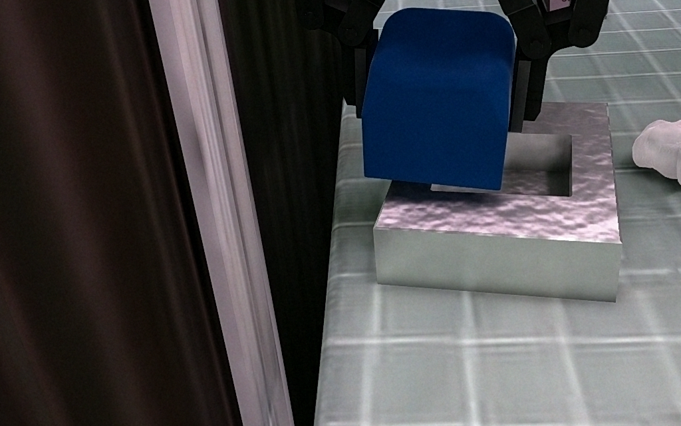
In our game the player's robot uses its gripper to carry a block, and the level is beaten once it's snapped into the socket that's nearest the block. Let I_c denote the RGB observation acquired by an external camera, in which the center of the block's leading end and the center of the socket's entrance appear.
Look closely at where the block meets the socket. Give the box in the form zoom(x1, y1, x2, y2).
zoom(180, 0, 600, 420)
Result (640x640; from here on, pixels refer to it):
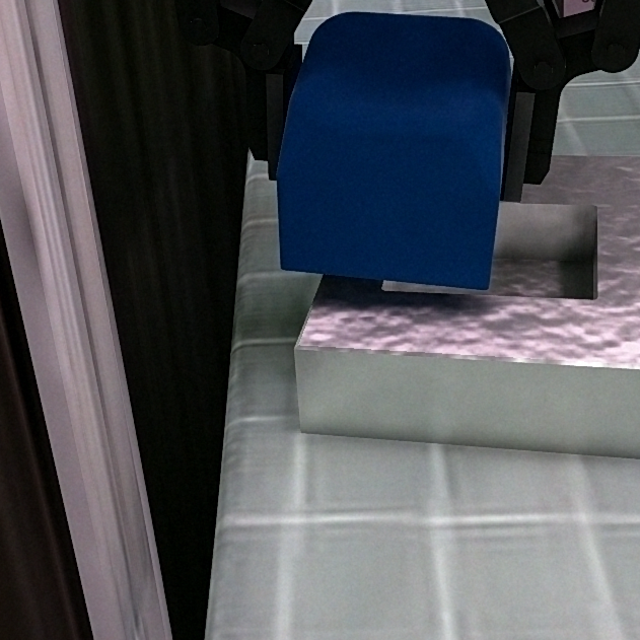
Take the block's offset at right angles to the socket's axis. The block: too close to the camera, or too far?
Too close
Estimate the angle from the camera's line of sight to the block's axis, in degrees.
52°
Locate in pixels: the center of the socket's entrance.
(494, 245)
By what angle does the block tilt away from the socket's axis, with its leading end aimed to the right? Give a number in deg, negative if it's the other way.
-4
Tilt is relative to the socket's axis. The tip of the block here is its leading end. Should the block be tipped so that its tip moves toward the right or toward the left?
Its tip should move toward the right.
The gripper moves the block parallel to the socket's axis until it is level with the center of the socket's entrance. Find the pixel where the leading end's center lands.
(396, 263)
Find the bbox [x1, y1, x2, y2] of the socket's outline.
[380, 200, 597, 300]
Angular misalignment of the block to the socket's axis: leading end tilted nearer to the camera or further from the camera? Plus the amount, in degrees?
Further, 12°
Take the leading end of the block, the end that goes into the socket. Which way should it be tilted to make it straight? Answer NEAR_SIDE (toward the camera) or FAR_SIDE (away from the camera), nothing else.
NEAR_SIDE
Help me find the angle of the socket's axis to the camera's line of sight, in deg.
62°
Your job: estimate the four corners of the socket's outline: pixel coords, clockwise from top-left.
(407, 200), (597, 205), (597, 300), (380, 290)
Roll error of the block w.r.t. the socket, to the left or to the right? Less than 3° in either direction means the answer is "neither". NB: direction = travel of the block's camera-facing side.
neither
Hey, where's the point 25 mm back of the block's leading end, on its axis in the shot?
(398, 151)
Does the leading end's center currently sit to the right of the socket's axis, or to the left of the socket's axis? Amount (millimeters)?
Left, 31.9 mm
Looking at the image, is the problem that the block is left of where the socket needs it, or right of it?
It's left of it.
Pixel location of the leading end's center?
(395, 215)
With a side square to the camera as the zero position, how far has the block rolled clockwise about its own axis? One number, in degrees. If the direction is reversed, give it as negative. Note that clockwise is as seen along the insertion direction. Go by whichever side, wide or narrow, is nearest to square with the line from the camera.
5
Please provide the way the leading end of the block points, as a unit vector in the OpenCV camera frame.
[0.06, 0.72, 0.69]
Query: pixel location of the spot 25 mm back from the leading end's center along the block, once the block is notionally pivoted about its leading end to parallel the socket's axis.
(393, 143)
